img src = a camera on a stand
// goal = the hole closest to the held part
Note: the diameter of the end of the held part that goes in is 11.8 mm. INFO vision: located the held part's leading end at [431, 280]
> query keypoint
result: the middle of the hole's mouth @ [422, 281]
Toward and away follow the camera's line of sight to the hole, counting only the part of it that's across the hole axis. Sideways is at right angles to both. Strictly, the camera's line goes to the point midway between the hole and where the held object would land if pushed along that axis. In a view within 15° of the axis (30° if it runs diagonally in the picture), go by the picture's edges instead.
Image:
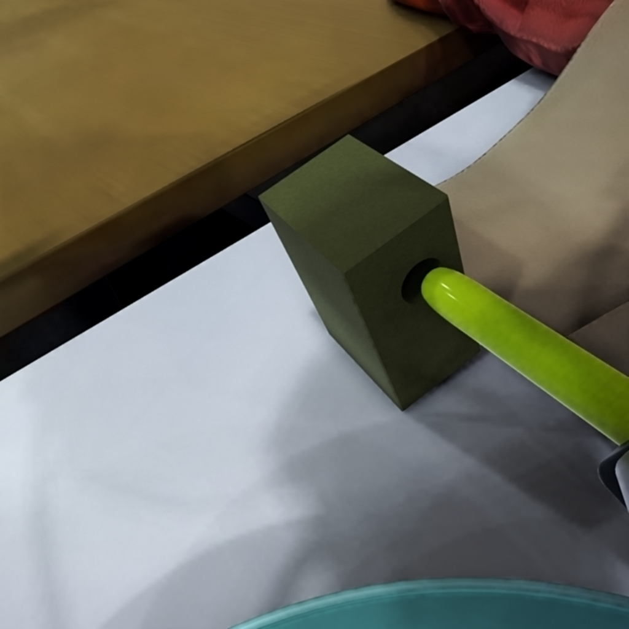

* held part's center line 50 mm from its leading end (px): [602, 395]

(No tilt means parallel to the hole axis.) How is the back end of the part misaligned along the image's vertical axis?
Tilted up

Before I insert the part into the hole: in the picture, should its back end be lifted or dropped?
Dropped
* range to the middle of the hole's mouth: 16.1 cm

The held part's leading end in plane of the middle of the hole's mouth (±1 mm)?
no
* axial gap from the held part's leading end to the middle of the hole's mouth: 4.1 mm
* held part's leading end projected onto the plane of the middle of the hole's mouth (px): [421, 273]

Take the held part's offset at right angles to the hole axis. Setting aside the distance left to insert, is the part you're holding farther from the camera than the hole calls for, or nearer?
Nearer

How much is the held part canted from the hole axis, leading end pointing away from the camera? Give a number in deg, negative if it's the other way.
-1.8
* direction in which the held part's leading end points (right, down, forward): [-0.56, -0.50, 0.66]
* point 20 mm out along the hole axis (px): [474, 322]
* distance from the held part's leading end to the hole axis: 2.9 mm
